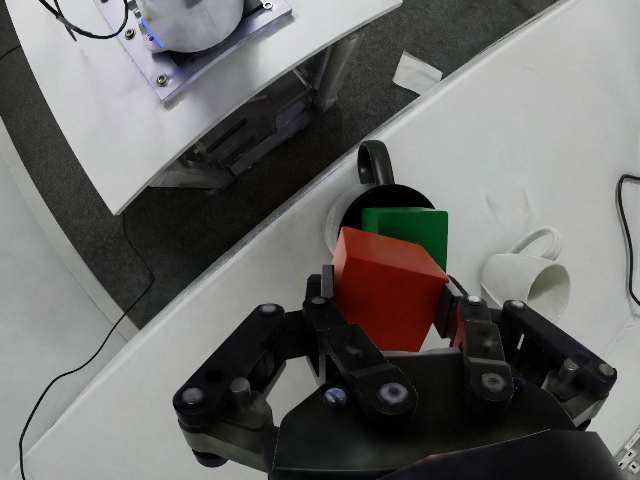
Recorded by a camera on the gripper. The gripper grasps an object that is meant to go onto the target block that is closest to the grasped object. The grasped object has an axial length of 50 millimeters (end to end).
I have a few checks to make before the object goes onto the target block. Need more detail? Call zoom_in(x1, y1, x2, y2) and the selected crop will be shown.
zoom_in(250, 110, 550, 410)
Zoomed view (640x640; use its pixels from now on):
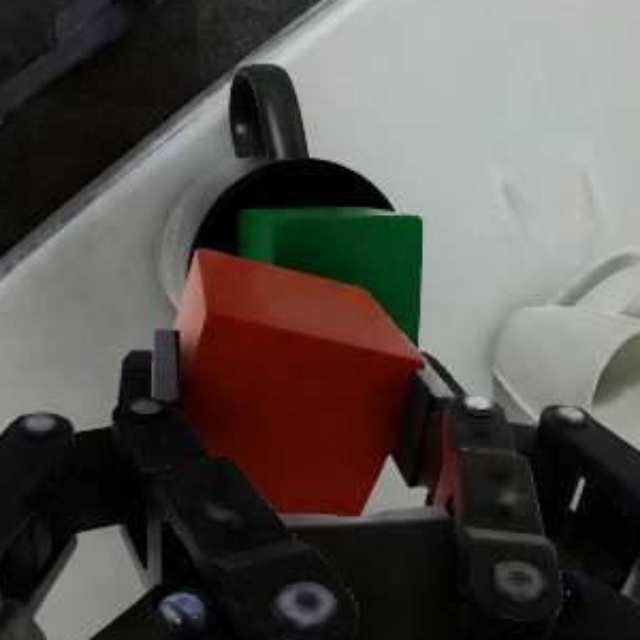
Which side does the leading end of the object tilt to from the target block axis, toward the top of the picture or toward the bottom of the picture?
up
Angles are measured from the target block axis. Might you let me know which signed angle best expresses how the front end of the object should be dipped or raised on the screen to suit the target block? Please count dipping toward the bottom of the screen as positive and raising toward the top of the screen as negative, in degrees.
+9°
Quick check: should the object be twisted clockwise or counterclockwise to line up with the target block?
counterclockwise
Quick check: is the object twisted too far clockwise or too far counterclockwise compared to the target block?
clockwise
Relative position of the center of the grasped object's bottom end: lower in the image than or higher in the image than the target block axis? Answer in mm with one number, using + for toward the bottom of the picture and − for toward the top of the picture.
11.4
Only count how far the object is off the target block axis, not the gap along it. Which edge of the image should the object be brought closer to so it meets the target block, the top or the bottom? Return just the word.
top
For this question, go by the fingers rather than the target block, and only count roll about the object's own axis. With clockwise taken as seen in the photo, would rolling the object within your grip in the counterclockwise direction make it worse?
No
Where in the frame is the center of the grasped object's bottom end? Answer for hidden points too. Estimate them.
(258, 347)
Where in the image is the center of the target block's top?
(351, 298)
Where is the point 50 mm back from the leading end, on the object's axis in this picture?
(287, 441)
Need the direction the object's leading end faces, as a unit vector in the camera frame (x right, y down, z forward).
[0.02, -0.31, 0.95]
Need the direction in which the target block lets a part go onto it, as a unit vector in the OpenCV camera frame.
[-0.09, -0.16, 0.98]
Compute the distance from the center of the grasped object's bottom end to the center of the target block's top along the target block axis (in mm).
10.5 mm
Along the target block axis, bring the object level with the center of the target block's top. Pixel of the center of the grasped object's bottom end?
(249, 338)
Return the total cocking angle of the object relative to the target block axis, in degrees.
11°
